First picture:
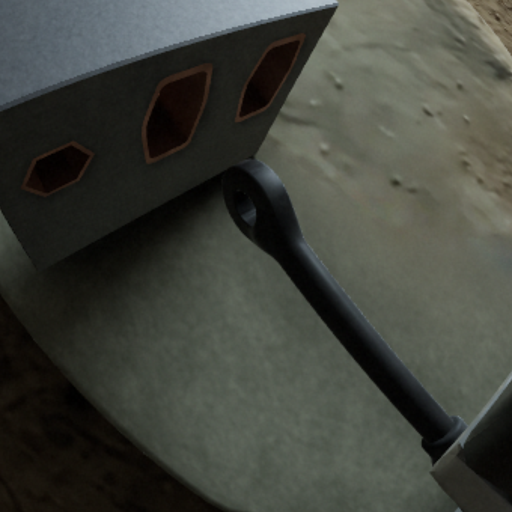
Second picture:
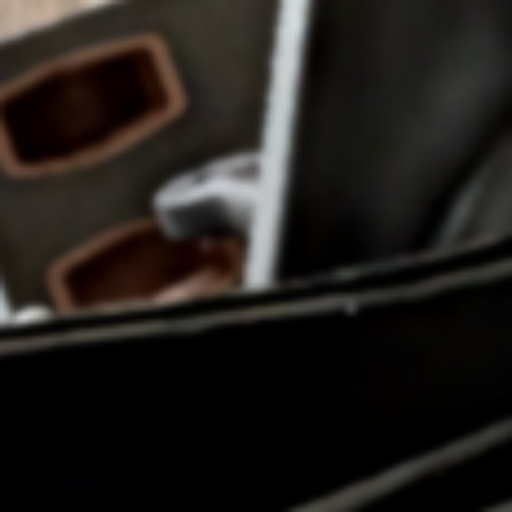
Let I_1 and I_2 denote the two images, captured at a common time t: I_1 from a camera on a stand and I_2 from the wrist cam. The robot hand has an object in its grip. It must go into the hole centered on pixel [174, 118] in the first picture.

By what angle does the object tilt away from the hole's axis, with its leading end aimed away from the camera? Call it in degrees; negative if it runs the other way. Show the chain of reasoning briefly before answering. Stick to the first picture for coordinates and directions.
Leading end at x=232, y=167
50 mm back along its center line: x=371, y=353
If it were straight, that would be at x=383, y=345
The difference has a component of 1.2 px farther from the camera
At about 1.21 px/mm, that's 1.2 / 1.21 = 1.0 mm
Its back end leans asin(1.0 / 50) = 1° that way, so its leading end points closer to the camera
Answer: -1
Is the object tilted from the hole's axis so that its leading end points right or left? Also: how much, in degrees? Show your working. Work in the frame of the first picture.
Leading end at x=232, y=167
50 mm back along its center line: x=371, y=353
If it were straight, that would be at x=383, y=345
The difference has a component of 14.2 px left
At about 4.74 px/mm, that's 14.2 / 4.74 = 3.0 mm
Its back end leans asin(3.0 / 50) = 3° that way, so its leading end points right
Answer: 3° right
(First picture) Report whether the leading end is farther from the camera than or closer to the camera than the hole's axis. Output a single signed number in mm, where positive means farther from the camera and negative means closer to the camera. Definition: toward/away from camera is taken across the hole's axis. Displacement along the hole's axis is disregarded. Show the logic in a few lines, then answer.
The first picture: leading end at x=232, y=167, hole at x=174, y=118
The second picture: leading end at x=206, y=190, hole at x=149, y=273
Let g be the gap along the axis, d the offset away from the first picture's camera, and s the offset to the right in the first picture
s ≈ 3.6 mm
In the first picture it looks 16.1 mm out along the axis: 0.89 g + 0.46 d - 0.01 s = 16.1
In the second picture it looks -13.4 mm across the axis (down is positive): -0.94 d - 0.33 s = -13.4
Solving: g = 11.4 mm, d = 13.0 mm
Answer: 13.0
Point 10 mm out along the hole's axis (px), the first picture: x=202, y=156
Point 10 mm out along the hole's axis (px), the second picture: x=165, y=279
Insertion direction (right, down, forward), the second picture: [-0.33, 0.05, 0.94]
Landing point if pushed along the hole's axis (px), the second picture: x=186, y=187
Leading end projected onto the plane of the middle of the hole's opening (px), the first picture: x=203, y=129
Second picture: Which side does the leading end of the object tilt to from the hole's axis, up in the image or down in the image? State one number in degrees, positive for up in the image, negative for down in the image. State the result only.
1
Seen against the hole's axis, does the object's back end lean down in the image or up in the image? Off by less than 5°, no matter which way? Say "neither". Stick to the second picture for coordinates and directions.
neither
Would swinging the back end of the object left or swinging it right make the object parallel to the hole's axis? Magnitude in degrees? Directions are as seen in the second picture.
3° left
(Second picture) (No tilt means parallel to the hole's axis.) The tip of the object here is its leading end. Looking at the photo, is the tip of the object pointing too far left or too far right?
It's pointing too far left.
